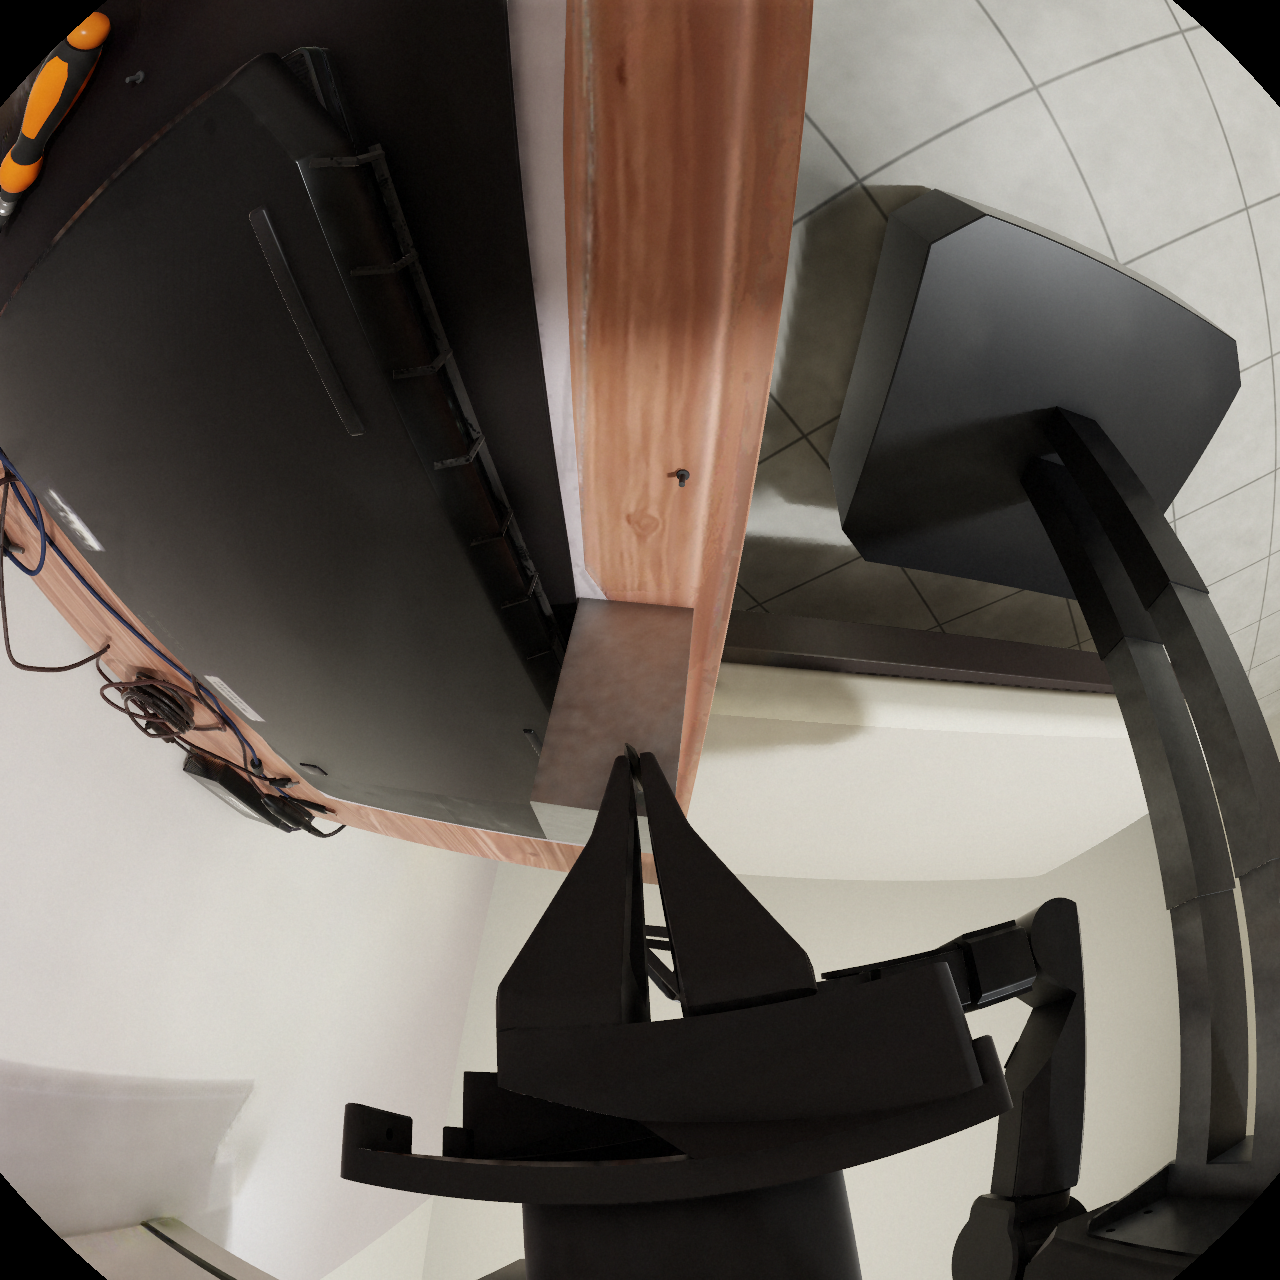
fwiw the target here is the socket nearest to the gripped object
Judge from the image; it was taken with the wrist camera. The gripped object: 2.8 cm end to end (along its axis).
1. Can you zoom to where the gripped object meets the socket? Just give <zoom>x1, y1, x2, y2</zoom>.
<zoom>570, 720, 690, 840</zoom>
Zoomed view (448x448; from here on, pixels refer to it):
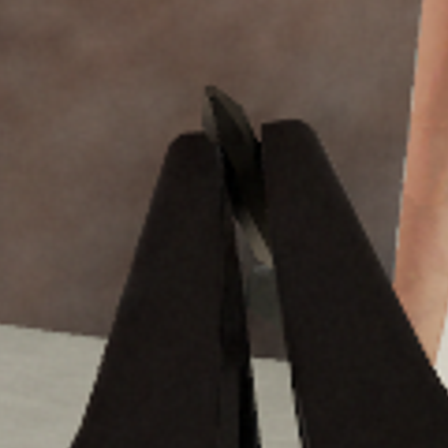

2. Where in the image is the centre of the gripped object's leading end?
(284, 247)

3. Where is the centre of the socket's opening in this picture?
(282, 291)

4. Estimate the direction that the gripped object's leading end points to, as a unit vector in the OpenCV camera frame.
[0.18, 0.58, 0.79]

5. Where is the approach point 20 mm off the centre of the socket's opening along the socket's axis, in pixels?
(284, 194)

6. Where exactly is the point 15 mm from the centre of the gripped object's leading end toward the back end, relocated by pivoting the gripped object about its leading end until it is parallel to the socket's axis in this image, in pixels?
(286, 163)

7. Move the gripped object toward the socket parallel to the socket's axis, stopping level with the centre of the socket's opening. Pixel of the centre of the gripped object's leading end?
(282, 330)

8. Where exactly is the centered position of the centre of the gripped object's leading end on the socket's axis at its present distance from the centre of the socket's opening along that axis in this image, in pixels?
(284, 205)

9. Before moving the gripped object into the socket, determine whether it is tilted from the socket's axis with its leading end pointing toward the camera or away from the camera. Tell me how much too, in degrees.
2 degrees away

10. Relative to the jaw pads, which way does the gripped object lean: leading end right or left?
right

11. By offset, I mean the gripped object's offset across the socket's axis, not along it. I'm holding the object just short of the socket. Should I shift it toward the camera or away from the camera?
I should shift it away from the camera.

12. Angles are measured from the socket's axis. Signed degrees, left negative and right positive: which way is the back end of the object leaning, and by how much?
-10°
